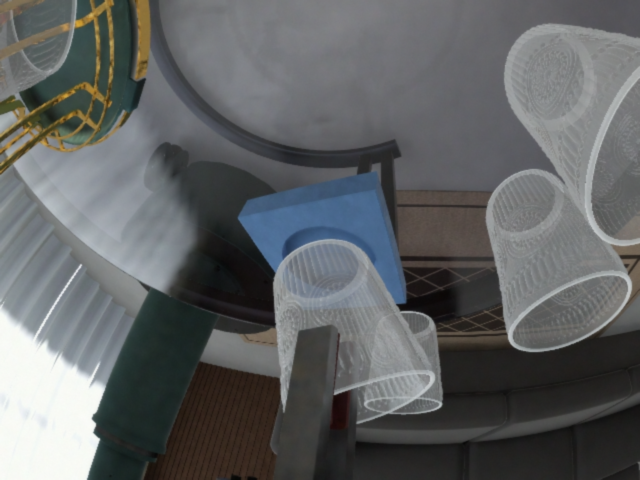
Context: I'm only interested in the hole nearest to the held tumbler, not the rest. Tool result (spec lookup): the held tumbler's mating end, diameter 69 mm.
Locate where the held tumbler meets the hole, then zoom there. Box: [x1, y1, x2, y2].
[170, 100, 510, 440]
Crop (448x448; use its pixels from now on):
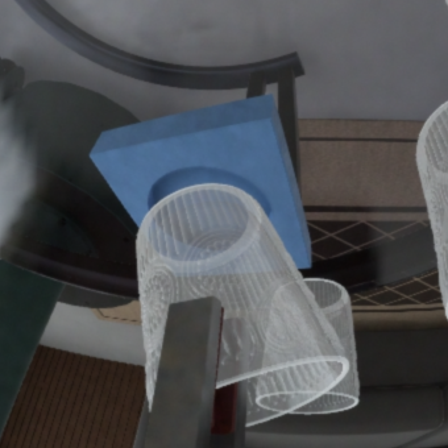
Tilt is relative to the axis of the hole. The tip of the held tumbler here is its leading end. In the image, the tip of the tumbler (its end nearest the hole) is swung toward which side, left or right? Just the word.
left
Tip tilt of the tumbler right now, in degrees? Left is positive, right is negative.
+22°
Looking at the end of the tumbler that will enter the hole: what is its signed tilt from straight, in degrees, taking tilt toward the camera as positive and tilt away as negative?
-8°
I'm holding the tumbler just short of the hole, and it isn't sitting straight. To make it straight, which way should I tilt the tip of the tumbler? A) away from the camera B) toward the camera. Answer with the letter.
B
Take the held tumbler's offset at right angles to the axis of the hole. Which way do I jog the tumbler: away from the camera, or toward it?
away
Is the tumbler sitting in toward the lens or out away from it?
in
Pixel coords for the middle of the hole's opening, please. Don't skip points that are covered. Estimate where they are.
(208, 213)
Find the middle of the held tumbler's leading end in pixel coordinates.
(199, 228)
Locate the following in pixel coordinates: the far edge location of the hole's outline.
(201, 248)
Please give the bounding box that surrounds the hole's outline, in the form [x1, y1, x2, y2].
[147, 166, 272, 250]
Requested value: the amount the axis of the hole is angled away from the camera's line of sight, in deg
50 degrees
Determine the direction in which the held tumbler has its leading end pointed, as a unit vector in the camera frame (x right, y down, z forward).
[-0.22, -0.63, 0.74]
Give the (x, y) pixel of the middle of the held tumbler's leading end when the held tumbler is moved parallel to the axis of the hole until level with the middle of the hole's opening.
(205, 200)
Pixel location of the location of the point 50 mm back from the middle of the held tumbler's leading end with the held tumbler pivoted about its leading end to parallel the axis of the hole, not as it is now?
(180, 313)
